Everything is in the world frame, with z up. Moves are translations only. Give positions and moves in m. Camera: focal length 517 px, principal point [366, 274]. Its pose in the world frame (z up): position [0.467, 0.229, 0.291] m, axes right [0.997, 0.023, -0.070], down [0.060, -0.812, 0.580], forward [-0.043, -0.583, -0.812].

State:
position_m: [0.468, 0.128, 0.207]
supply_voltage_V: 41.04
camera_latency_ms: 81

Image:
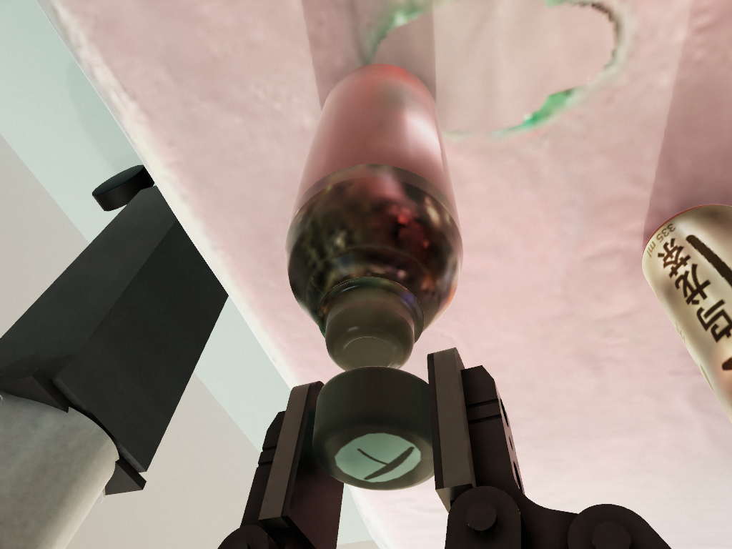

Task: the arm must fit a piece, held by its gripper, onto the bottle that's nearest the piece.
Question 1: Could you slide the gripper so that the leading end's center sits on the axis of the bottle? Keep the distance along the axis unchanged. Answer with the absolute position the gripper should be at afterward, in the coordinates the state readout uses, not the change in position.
[0.464, 0.122, 0.207]
